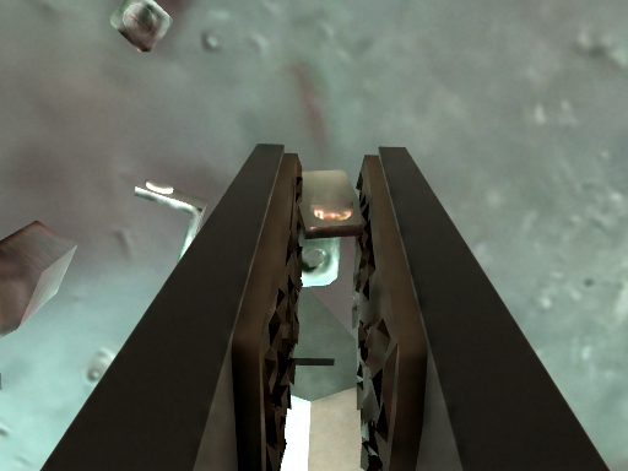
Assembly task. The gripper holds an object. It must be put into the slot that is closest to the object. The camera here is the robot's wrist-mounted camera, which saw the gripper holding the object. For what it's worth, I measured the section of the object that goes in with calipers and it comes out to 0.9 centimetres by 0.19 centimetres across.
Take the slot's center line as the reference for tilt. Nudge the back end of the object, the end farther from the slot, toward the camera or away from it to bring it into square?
Away from it
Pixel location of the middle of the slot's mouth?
(308, 361)
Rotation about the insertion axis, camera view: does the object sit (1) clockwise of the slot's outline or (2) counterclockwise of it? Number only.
2
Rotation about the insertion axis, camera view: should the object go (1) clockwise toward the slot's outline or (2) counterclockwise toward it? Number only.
1
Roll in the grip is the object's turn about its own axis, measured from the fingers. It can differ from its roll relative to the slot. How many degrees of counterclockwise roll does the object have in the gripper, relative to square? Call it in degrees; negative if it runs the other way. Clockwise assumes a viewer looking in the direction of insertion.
13
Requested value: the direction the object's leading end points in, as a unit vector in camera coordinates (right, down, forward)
[-0.06, 0.80, 0.59]
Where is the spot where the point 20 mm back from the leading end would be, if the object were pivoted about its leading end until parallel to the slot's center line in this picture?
(315, 170)
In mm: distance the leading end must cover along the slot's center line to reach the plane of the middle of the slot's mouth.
13.9 mm
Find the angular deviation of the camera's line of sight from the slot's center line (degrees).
60°
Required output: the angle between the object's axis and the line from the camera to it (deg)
49°
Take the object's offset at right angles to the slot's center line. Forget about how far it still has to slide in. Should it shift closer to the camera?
Yes
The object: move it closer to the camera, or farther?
Closer
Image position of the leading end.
(310, 282)
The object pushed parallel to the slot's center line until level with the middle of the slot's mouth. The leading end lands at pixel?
(307, 352)
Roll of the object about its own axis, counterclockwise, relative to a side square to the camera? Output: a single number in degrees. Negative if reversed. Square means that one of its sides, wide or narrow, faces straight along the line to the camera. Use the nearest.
13
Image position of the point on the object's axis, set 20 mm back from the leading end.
(317, 185)
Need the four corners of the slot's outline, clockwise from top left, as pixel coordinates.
(281, 357), (334, 358), (335, 365), (281, 365)
